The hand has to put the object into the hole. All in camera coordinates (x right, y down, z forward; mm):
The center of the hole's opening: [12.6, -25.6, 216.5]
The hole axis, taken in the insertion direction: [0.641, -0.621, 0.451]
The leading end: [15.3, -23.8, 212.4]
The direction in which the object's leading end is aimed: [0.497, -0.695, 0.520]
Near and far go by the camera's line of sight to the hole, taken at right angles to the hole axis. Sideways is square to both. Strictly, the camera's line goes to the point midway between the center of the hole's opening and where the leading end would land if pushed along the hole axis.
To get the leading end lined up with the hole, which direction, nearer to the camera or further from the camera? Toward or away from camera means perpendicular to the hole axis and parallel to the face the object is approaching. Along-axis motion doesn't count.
Further

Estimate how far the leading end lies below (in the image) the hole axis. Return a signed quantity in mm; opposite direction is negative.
3.1

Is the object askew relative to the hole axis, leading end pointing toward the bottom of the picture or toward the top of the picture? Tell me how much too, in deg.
Up, 9°

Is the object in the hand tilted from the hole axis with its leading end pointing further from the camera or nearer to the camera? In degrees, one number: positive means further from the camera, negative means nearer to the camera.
5
